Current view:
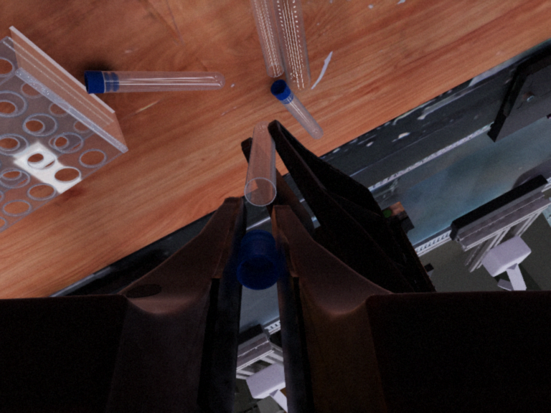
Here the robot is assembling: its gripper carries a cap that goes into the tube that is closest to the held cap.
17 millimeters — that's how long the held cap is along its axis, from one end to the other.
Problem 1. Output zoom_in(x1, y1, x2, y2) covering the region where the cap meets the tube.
zoom_in(160, 150, 330, 320)
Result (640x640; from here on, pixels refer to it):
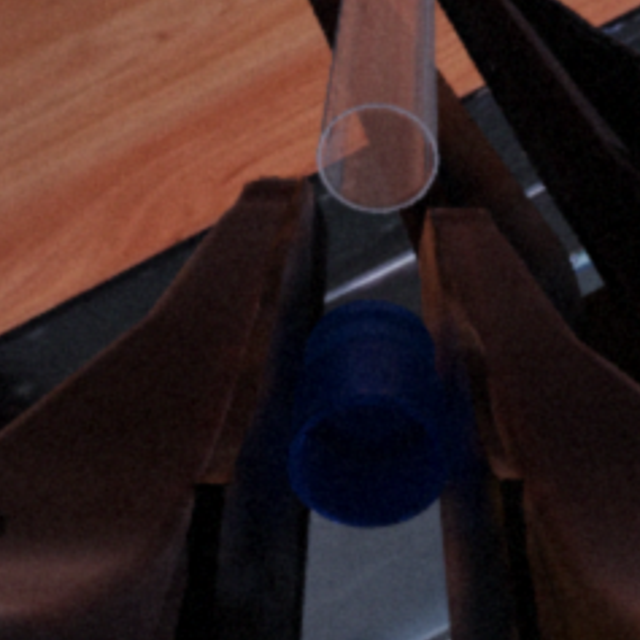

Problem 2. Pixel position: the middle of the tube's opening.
(377, 159)

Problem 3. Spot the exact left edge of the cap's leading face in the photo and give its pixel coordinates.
(306, 341)

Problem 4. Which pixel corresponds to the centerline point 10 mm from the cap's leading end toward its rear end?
(369, 412)

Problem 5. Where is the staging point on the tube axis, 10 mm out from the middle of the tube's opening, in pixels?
(374, 206)

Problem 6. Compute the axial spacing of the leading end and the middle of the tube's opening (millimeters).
26.1

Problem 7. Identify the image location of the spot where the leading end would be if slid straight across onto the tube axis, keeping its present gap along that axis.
(367, 296)

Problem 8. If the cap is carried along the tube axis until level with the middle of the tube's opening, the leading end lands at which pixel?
(379, 202)

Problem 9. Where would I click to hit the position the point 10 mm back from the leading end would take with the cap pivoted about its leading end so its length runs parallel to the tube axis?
(366, 412)

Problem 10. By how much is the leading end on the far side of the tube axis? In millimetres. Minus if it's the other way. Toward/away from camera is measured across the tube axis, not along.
4.8

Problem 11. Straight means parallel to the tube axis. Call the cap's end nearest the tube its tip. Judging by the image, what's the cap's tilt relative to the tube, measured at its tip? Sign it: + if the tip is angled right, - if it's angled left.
-2°

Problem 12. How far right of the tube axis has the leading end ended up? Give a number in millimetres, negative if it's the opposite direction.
0.5

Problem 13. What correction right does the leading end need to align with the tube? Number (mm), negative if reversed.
-0.5
